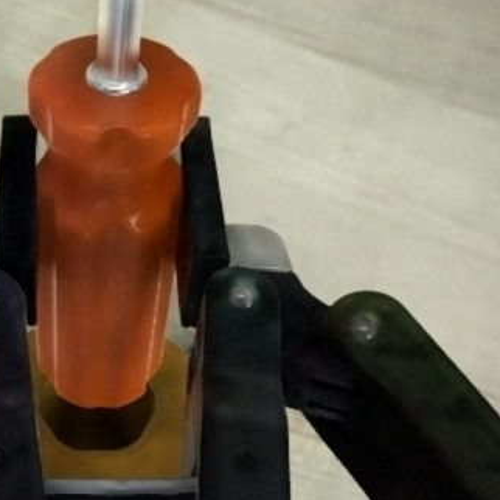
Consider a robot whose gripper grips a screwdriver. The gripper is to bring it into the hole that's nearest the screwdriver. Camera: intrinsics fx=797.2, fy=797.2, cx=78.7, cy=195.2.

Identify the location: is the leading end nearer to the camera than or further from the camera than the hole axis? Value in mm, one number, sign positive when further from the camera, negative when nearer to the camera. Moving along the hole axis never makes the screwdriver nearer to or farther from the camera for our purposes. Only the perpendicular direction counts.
-2.8
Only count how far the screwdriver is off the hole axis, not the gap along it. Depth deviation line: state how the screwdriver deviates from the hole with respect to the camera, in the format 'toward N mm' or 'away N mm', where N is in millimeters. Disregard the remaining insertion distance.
toward 2.8 mm
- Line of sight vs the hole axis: 37 degrees
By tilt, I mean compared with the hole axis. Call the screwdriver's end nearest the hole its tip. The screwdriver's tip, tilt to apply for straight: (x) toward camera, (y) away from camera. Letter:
x
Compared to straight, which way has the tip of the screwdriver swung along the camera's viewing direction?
Away from the camera
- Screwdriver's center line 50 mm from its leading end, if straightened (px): [108, 203]
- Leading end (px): [99, 363]
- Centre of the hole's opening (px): [96, 401]
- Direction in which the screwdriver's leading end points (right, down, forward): [-0.02, 0.72, 0.70]
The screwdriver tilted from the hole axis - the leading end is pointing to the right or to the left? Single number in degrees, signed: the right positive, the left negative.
0
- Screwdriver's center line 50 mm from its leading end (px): [107, 220]
